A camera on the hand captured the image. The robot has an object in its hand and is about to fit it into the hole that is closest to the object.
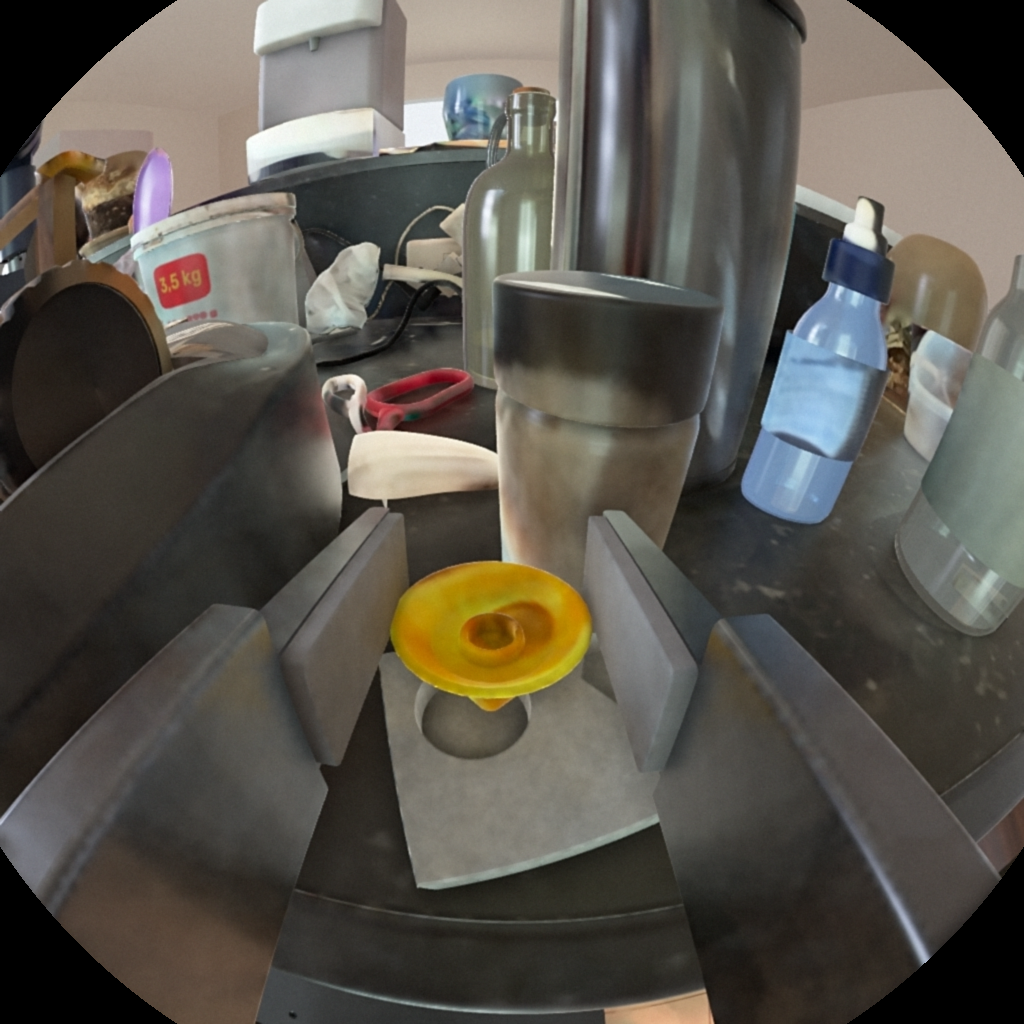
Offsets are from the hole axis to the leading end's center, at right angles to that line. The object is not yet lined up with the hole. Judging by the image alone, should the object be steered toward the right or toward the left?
Toward the left
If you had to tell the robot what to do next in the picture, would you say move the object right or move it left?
I'd say move it left.
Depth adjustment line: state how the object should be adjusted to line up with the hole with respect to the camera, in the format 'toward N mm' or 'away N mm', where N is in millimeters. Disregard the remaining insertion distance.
toward 1.9 mm
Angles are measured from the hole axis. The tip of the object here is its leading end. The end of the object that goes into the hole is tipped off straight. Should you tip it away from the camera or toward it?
away
